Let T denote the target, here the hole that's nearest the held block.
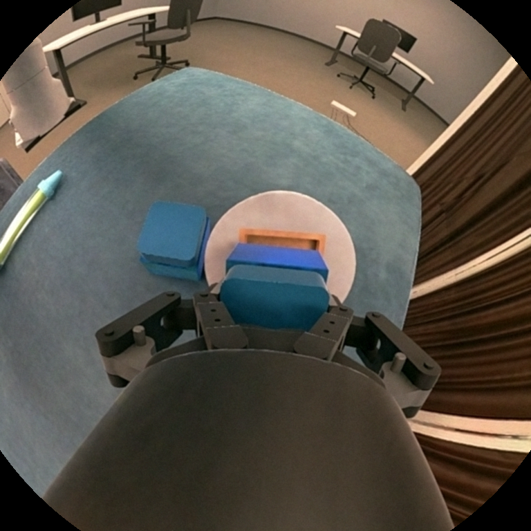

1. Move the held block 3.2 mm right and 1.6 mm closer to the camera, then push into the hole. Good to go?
Yes. It's already straight, so go ahead.

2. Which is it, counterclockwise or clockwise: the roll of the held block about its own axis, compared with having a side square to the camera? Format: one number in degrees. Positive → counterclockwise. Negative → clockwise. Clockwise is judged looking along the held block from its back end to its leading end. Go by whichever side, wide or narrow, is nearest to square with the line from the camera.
-1

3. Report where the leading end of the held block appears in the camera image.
(274, 284)

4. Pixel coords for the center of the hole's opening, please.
(279, 271)

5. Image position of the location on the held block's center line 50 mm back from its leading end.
(271, 320)

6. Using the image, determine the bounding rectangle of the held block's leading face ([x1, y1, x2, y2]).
[235, 242, 319, 319]

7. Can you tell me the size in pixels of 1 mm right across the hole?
1.1

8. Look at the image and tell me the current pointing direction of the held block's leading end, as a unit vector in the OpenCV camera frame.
[0.07, -0.36, 0.93]

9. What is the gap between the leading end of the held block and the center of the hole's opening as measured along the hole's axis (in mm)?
22.2 mm

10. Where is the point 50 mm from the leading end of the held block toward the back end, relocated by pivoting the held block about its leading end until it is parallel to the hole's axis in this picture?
(271, 321)

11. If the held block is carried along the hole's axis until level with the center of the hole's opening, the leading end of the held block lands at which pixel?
(275, 273)
